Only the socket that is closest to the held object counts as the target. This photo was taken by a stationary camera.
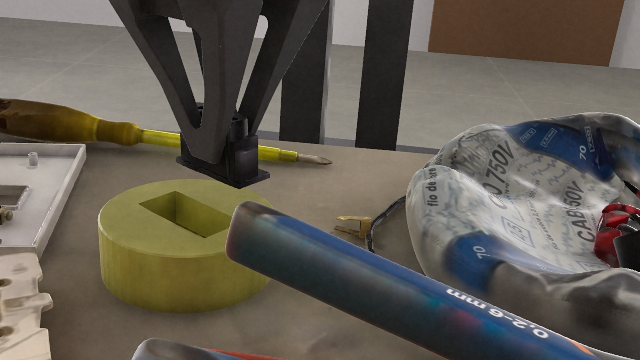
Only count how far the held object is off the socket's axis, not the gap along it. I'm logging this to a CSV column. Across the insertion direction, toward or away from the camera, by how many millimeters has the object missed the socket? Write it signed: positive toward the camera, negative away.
-8.6
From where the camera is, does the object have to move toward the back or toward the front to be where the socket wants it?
front
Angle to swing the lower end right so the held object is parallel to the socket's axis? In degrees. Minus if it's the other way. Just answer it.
-1
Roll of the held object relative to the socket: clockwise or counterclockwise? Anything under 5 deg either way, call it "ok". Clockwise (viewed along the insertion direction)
ok
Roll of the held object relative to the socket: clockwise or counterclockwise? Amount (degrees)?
Clockwise, 1 deg
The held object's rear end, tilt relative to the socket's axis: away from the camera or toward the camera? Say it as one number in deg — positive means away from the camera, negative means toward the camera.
0
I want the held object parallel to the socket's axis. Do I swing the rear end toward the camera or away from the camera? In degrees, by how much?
0 deg
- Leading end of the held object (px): (221, 170)
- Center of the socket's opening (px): (188, 212)
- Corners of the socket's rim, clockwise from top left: (136, 204), (175, 190), (242, 222), (203, 238)
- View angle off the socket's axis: 64 deg
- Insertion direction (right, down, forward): [-0.07, 0.92, 0.39]
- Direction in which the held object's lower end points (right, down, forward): [-0.06, 0.92, 0.39]
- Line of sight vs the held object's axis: 68 deg
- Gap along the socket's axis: 16.3 mm
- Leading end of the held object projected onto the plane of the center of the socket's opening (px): (221, 204)
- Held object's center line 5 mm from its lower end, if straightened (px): (221, 159)
